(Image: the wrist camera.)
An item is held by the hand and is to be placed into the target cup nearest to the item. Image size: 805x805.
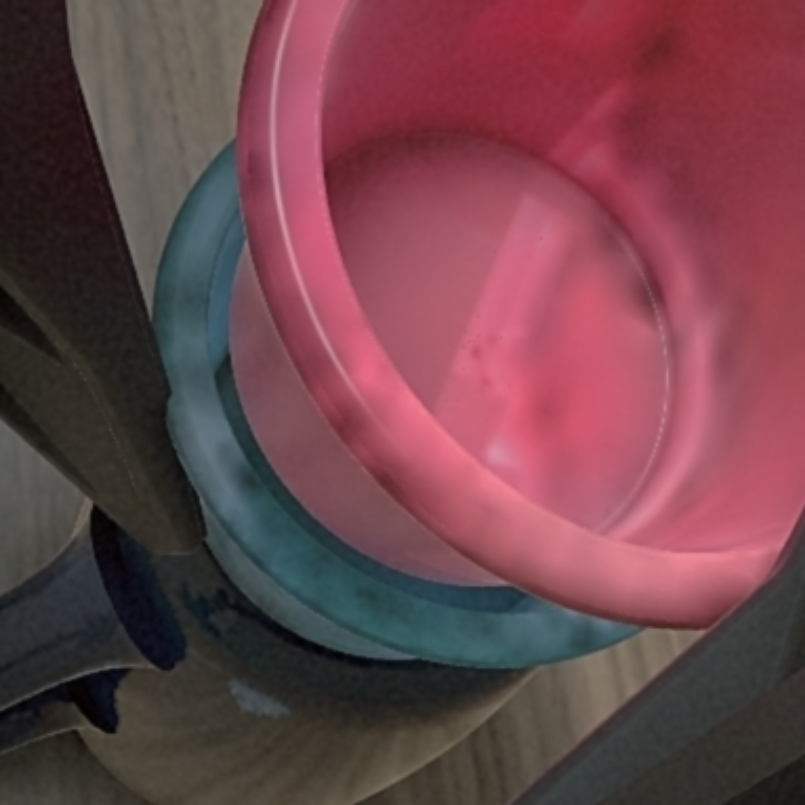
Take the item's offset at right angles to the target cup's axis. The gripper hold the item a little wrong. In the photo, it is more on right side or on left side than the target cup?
Left side
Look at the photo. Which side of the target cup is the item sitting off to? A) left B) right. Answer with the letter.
A
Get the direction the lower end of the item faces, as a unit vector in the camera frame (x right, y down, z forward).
[-0.48, 0.26, 0.84]
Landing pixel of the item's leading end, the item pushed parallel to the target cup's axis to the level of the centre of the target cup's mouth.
[450, 371]
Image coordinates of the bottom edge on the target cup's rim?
[480, 612]
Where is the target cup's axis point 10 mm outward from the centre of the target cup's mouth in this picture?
[522, 306]
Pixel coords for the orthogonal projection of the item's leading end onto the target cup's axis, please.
[512, 318]
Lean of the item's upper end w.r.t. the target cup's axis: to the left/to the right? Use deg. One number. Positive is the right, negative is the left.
4
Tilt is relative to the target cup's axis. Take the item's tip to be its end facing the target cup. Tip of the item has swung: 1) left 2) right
1
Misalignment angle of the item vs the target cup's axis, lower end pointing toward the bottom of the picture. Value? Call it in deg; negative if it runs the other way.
-6
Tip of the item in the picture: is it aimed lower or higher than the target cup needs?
higher
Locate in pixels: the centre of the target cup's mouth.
[493, 341]
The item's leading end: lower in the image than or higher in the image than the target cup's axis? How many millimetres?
5 mm lower
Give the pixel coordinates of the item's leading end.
[468, 349]
